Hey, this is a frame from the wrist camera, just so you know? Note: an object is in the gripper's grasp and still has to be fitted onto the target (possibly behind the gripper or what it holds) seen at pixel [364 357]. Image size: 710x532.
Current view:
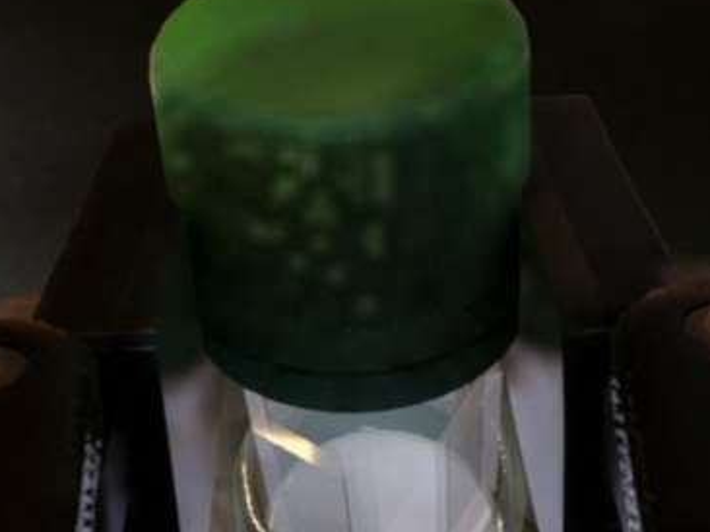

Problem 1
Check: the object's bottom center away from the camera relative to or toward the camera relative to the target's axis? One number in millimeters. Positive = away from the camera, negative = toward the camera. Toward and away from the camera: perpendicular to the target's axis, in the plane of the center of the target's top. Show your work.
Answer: Bottom at (357,297), target at (364,357)
Gap along the axis ≈ 5.6 mm
Pushed straight on, it lands at (360,338)
Its miss has a component of 19.2 px away from the camera
Scale that way ≈ 11.17 px/mm
Offset = 19.2 / 11.17 = 1.7 mm
=> 1.7

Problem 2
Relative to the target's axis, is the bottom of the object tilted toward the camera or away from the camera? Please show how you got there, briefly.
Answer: Bottom at (357,297)
20 mm back along its center line: (338,63)
If it were straight, that would be at (342,120)
The difference has a component of 65.1 px away from the camera
At about 11.32 px/mm, that's 65.1 / 11.32 = 5.8 mm
Its upper end leans asin(5.8 / 20) = 17° that way, so its bottom points toward the camera
=> toward
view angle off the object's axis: 51°
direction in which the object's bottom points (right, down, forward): [0.10, 0.84, 0.53]
